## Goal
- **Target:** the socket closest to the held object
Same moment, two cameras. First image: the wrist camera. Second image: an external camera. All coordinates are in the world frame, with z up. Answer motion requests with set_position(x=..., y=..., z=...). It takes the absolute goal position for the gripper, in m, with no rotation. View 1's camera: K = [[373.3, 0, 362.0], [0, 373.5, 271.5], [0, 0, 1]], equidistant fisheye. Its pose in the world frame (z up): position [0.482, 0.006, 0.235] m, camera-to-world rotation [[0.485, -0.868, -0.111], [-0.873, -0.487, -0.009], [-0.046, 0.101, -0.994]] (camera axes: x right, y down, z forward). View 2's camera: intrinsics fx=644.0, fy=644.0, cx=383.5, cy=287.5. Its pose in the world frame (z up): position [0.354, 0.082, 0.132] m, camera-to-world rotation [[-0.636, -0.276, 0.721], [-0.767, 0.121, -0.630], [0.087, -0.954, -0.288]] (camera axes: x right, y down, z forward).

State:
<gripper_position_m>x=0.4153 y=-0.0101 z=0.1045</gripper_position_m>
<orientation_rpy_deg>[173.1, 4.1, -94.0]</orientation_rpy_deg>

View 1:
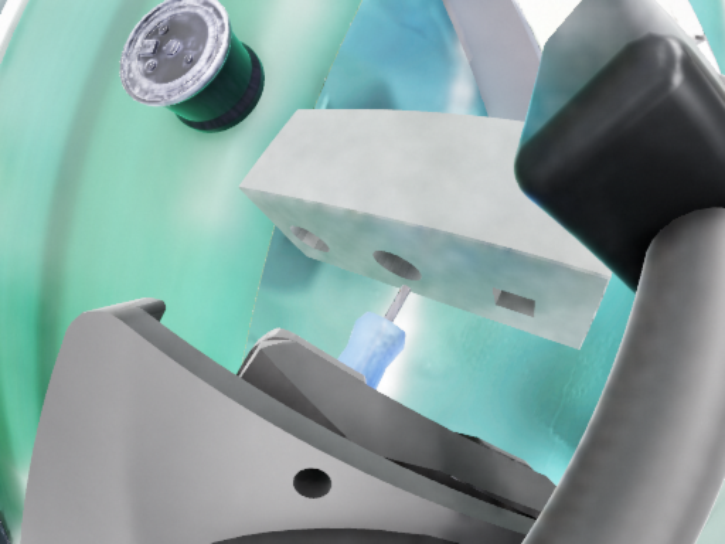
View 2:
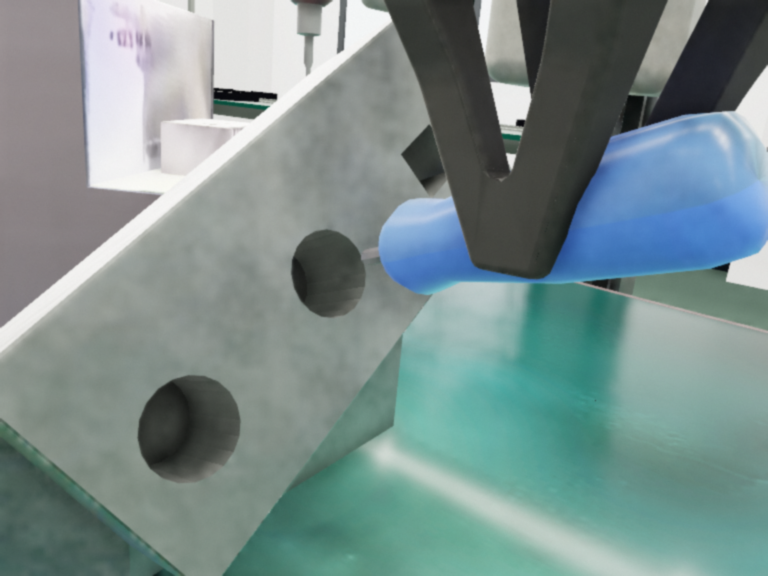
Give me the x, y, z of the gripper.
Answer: x=0.4153 y=-0.0101 z=0.1045

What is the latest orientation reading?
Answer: [173.1, 4.1, -94.0]

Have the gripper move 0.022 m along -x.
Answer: set_position(x=0.3933, y=-0.0101, z=0.1045)

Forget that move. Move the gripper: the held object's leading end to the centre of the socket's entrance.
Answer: set_position(x=0.4203, y=-0.0031, z=0.0999)
